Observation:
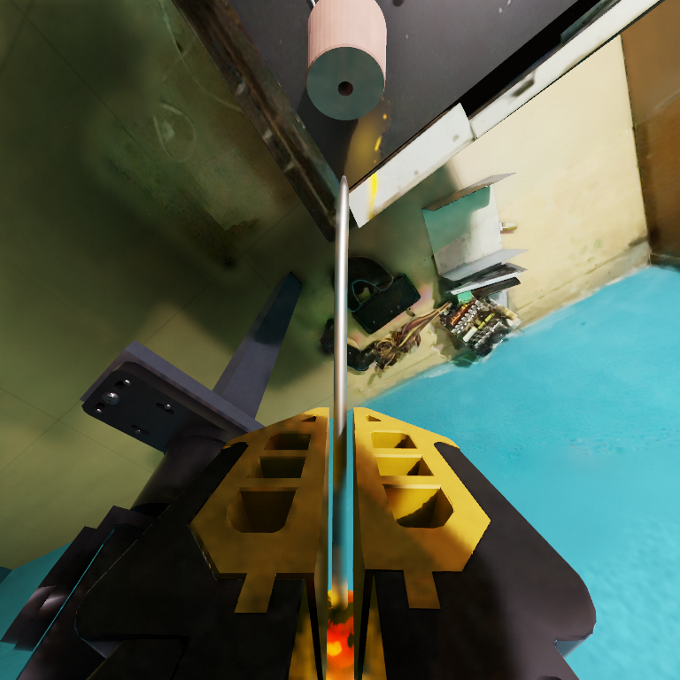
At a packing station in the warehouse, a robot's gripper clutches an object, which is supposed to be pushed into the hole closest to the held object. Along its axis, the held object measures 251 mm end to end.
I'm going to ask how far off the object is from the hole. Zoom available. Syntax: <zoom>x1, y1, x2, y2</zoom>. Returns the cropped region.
<zoom>250, 30, 500, 280</zoom>
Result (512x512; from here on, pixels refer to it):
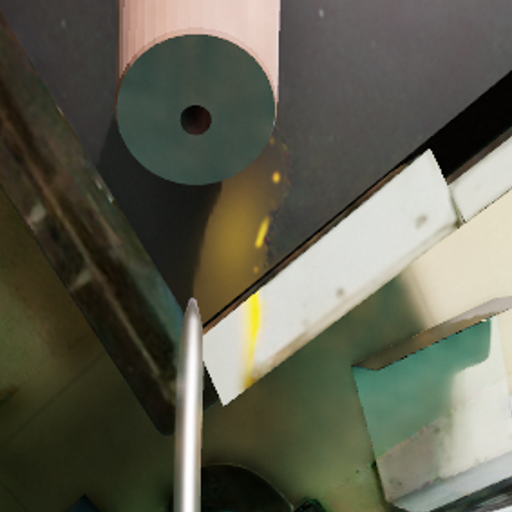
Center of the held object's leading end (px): x=192, y=300
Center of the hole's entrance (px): x=195, y=120
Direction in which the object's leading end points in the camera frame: [0.01, -1.00, 0.10]

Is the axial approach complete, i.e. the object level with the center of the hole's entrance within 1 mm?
No
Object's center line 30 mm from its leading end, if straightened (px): x=189, y=461
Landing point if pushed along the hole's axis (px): x=195, y=121

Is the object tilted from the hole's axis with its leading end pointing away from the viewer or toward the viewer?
Away

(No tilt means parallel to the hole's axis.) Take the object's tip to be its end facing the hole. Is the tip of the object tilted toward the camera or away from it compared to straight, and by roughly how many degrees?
Away from the camera, 8°

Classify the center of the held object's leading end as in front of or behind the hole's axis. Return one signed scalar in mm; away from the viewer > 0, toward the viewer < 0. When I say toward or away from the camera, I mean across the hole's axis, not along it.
+0.1

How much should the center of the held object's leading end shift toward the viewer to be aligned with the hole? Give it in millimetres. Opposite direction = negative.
+0.1
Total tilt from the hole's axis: 8°
